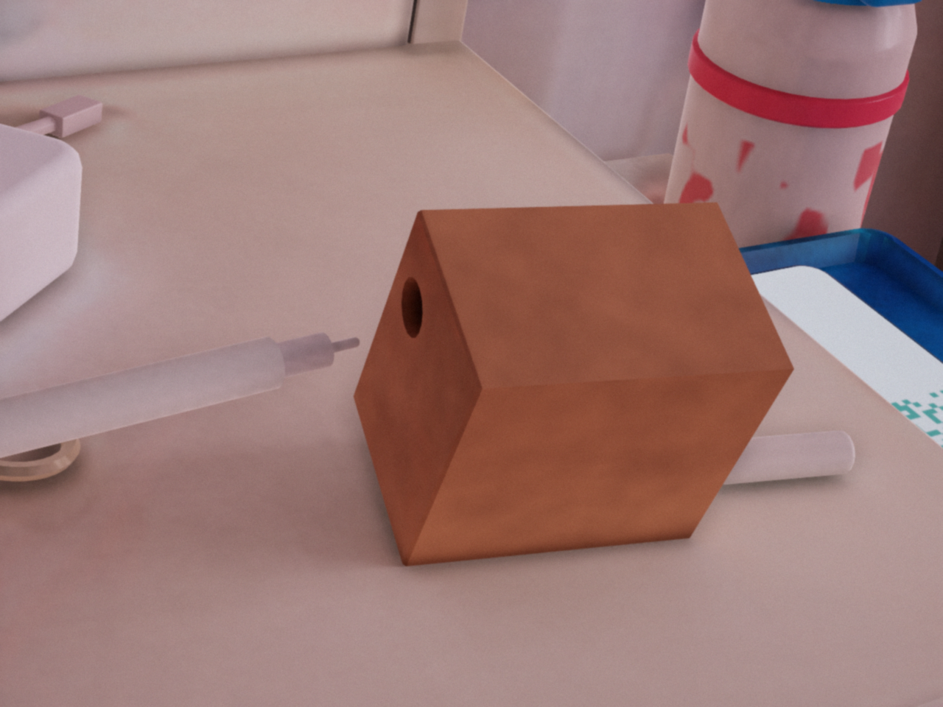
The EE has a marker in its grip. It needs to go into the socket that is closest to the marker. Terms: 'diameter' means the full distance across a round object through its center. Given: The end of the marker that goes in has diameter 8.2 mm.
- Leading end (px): [359, 341]
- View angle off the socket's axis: 70°
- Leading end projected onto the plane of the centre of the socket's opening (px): [415, 338]
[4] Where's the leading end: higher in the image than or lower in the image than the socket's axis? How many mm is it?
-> Lower, 5 mm
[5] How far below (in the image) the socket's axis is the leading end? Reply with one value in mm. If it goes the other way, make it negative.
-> 5
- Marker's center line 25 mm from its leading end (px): [218, 375]
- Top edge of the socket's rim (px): [410, 276]
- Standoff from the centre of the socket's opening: 9 mm
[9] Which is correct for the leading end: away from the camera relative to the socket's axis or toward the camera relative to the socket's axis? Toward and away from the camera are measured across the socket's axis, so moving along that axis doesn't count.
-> Toward
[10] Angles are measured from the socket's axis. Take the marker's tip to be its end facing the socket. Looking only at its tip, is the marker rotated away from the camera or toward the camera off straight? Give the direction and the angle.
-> Away from the camera, 12°
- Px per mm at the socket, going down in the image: 6.3
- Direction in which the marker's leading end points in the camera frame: [0.82, -0.21, 0.54]
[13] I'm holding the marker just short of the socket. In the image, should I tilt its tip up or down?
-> Down
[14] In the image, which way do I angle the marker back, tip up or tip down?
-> Tip down
